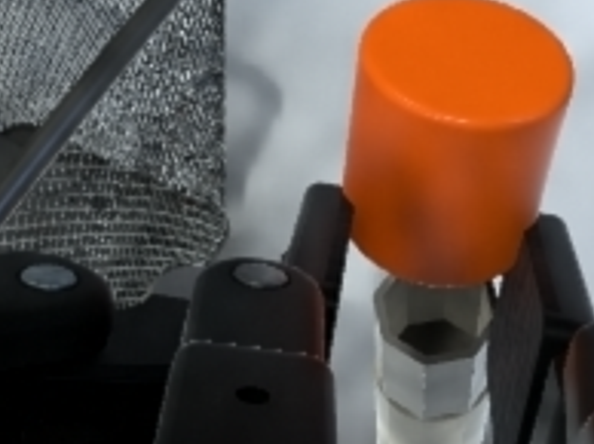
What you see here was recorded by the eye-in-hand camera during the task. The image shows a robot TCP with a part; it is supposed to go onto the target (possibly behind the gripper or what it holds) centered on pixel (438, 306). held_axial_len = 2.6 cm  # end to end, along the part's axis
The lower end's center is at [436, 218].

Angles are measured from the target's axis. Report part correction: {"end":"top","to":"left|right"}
{"end":"top","to":"left"}

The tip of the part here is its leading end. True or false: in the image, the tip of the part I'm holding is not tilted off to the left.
False

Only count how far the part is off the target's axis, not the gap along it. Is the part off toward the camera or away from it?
toward

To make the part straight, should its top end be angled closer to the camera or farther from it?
It should be angled closer to the camera.

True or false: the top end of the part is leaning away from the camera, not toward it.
True

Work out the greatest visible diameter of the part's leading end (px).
193 px

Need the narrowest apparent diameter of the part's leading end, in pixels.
135 px

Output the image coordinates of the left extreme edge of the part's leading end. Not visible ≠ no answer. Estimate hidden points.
[339, 207]

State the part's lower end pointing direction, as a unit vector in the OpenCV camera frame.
[-0.06, 0.66, 0.75]

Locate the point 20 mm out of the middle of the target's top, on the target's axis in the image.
[440, 237]

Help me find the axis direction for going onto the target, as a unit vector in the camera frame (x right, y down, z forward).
[0.08, 0.46, 0.88]

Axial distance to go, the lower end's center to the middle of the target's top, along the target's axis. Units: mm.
27 mm

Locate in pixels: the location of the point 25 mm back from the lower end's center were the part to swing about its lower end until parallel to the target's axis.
[438, 99]
